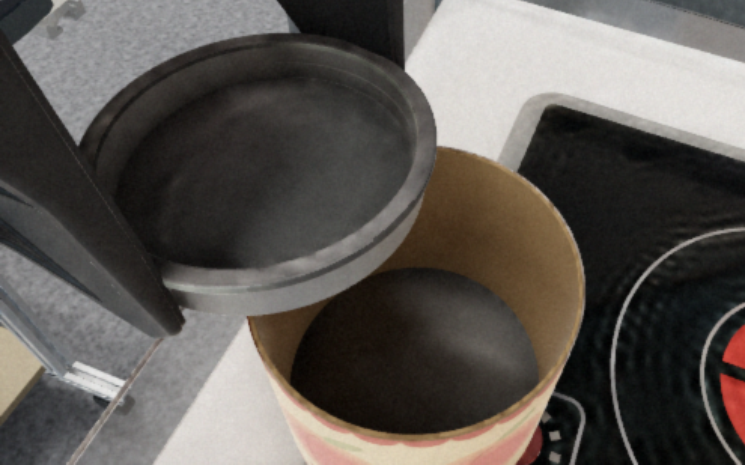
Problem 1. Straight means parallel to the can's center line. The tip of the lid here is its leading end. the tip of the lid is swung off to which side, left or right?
right
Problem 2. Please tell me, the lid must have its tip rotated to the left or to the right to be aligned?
To the left.
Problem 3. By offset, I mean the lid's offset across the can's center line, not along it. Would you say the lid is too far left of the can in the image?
Yes
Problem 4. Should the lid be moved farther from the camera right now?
No
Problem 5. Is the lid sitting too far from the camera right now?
Yes
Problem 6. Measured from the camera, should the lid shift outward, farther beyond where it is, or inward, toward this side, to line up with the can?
Inward
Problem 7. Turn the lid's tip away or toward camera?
away
